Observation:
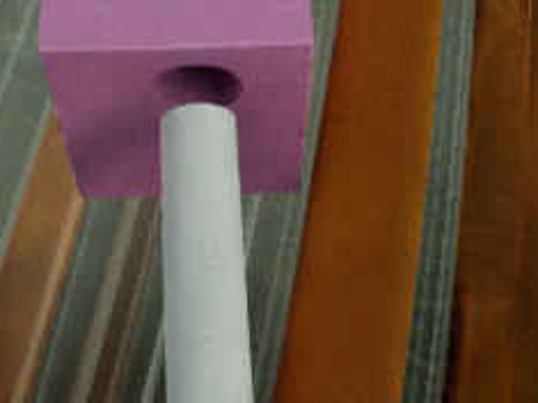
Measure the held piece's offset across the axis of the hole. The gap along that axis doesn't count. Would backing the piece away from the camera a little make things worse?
No
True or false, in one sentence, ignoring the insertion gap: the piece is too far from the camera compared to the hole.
False, it is not too far from the camera.
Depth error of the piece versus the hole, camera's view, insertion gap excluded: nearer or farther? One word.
nearer
